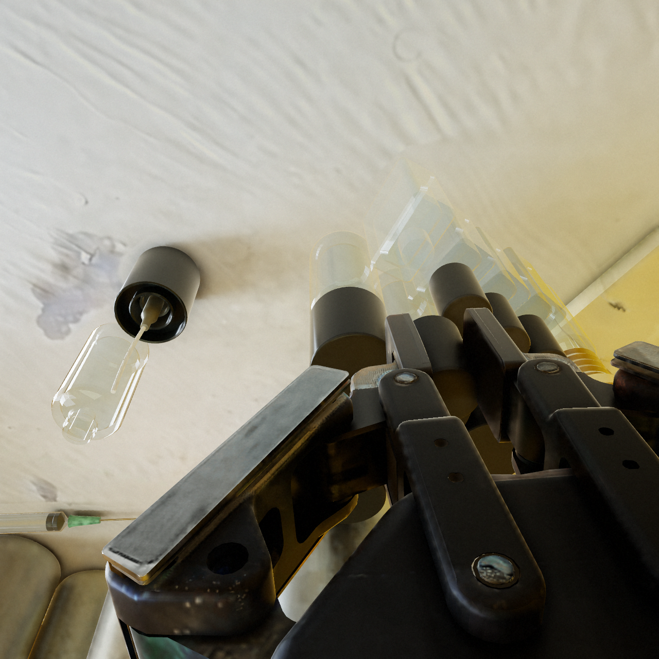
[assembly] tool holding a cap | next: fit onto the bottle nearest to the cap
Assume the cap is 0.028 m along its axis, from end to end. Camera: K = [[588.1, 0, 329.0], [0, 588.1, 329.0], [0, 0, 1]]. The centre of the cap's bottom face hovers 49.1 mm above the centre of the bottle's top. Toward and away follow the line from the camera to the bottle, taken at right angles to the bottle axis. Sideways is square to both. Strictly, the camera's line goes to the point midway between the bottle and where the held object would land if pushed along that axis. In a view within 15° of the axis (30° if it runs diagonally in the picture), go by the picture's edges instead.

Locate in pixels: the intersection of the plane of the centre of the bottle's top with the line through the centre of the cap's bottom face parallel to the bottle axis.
(407, 270)

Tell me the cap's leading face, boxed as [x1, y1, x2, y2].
[398, 315, 460, 366]

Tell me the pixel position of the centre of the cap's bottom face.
(429, 341)

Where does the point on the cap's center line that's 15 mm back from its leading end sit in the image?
(438, 370)

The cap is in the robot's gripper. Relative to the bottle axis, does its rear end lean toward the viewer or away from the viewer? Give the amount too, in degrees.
0°

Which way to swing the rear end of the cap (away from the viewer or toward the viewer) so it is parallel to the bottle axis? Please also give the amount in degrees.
0°

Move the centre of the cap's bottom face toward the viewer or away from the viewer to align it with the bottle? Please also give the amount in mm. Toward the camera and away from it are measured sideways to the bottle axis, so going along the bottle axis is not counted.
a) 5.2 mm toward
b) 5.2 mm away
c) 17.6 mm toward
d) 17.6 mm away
a

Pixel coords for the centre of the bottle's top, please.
(418, 254)

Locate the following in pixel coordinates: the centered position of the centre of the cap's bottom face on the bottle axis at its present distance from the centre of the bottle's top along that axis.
(443, 322)
